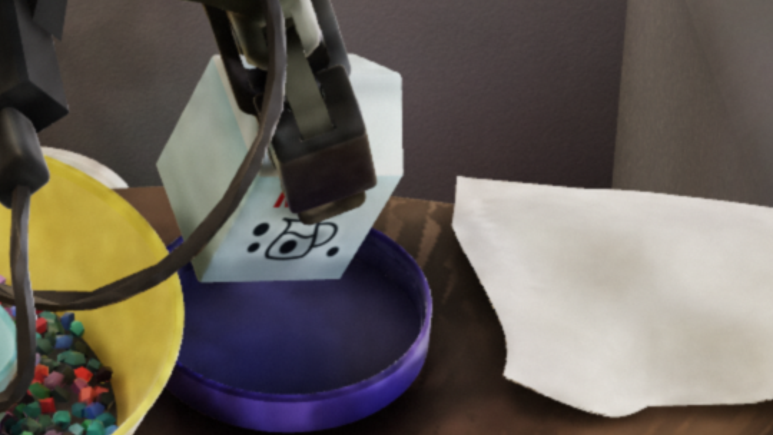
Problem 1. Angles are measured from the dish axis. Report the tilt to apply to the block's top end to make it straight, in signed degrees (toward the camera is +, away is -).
-10°
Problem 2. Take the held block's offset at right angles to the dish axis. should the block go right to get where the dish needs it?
yes
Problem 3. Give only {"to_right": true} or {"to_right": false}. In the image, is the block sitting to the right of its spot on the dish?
{"to_right": false}
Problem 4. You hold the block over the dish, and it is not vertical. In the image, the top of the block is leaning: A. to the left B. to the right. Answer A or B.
B
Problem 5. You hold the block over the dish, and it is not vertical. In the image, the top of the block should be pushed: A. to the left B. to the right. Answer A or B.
A
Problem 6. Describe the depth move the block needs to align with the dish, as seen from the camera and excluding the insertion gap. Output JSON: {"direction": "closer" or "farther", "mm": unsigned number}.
{"direction": "closer", "mm": 20.9}
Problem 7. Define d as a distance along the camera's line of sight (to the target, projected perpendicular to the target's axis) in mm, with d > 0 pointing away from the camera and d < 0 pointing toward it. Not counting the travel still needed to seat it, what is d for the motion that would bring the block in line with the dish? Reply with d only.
-20.9
